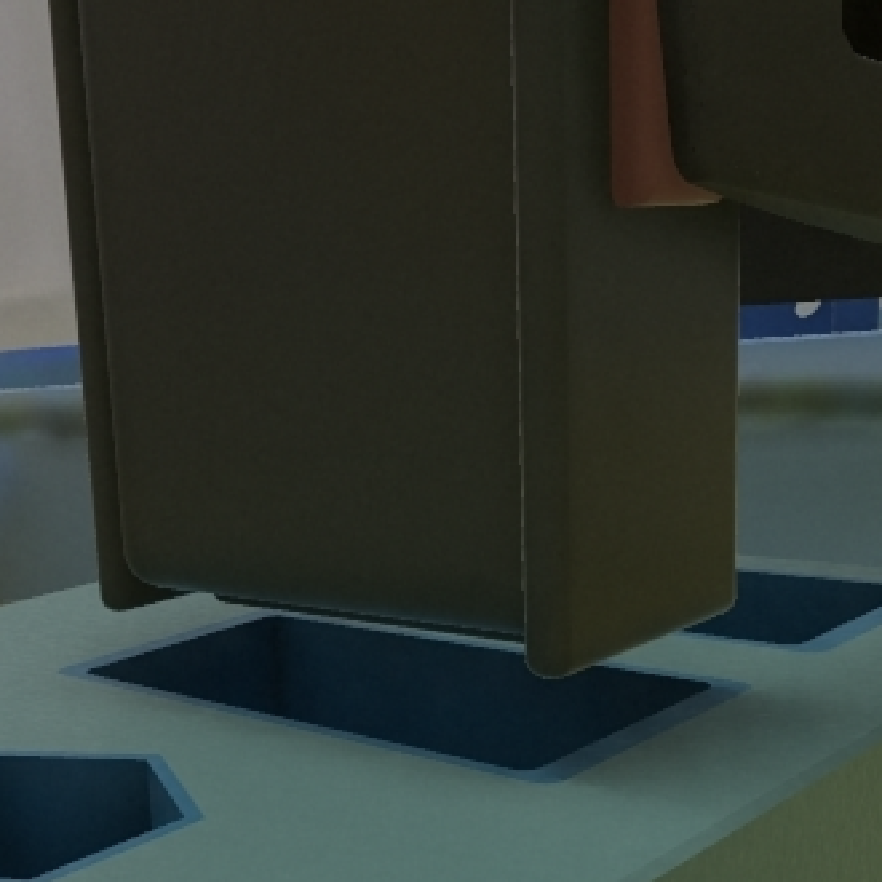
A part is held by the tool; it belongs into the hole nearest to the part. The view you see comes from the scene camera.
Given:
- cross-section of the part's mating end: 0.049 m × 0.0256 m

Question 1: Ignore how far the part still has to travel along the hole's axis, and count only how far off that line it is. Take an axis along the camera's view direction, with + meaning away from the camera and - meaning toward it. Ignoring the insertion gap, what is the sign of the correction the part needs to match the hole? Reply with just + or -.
+

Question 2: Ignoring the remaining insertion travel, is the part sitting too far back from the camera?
No.

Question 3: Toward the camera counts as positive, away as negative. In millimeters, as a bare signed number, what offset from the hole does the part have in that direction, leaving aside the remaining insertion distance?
1.7

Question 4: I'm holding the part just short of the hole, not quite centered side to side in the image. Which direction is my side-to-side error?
Rightward.

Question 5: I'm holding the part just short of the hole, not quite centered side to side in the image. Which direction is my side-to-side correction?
Leftward.

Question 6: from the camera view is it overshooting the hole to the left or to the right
to the right
